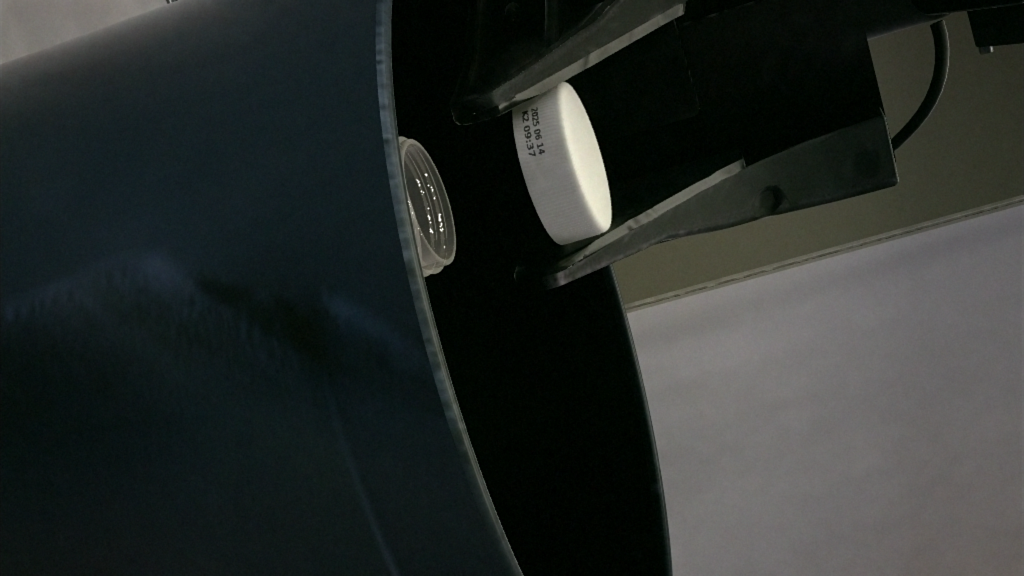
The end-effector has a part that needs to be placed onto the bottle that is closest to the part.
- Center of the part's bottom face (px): [541, 169]
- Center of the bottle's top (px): [430, 201]
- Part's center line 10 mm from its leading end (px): [578, 158]
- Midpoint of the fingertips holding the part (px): [541, 187]
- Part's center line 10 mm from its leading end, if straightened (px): [578, 158]
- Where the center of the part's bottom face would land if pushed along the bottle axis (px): [425, 205]

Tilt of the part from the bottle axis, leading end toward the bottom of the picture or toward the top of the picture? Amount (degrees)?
Up, 1 degree

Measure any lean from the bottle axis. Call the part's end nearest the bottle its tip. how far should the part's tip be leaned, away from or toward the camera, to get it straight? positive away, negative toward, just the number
-2°

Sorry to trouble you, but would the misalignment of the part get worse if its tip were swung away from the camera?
Yes

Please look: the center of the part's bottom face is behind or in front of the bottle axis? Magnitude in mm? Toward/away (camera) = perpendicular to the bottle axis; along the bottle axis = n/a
In front, 4.9 mm

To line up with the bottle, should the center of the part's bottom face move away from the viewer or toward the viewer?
Away
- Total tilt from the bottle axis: 2 degrees
